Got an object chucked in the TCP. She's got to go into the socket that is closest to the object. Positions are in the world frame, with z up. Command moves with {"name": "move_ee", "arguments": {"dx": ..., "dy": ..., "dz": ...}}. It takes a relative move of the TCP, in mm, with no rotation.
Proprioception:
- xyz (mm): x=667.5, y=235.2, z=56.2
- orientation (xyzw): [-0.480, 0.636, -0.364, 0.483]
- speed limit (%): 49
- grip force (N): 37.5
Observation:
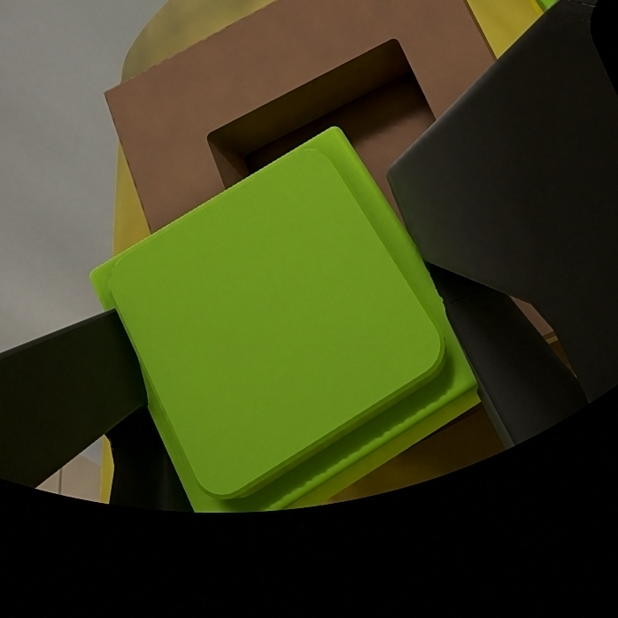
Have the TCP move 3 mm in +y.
{"name": "move_ee", "arguments": {"dx": 0.0, "dy": 3.0, "dz": 0.0}}
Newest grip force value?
37.5 N
